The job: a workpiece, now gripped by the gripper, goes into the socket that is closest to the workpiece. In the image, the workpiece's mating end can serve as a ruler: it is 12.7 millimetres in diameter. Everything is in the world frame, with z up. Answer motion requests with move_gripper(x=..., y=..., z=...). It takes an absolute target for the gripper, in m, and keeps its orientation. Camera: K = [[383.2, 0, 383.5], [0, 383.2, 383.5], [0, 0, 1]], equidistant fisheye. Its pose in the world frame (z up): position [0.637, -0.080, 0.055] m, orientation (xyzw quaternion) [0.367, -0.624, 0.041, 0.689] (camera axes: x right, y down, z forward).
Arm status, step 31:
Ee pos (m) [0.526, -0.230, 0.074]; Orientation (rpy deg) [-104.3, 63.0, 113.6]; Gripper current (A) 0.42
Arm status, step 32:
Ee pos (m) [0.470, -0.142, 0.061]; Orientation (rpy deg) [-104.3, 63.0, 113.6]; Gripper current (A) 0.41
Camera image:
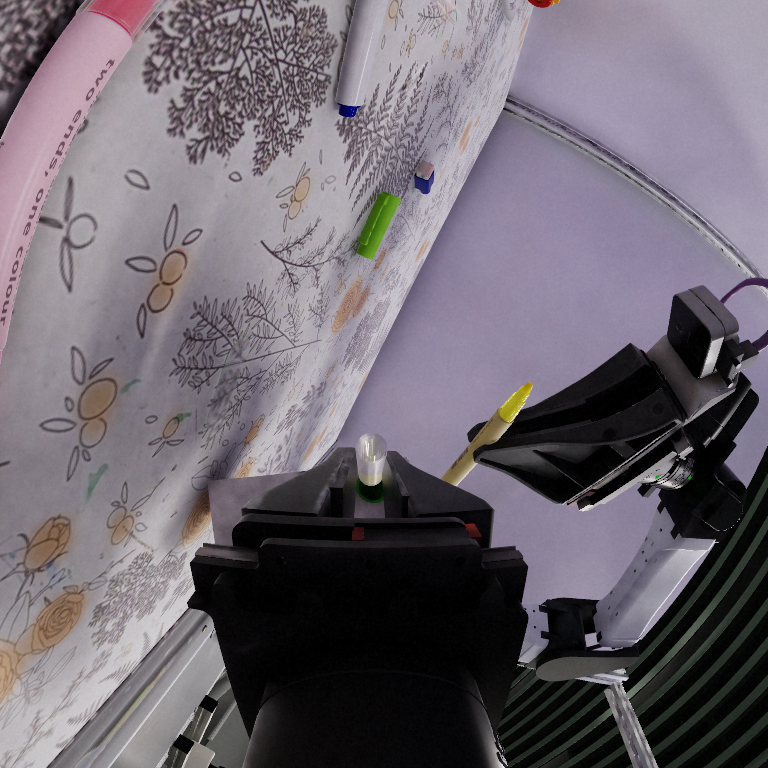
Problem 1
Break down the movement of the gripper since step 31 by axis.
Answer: [-0.056, 0.088, -0.013]
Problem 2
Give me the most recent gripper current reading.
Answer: 0.41 A
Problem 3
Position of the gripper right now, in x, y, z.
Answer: [0.470, -0.142, 0.061]
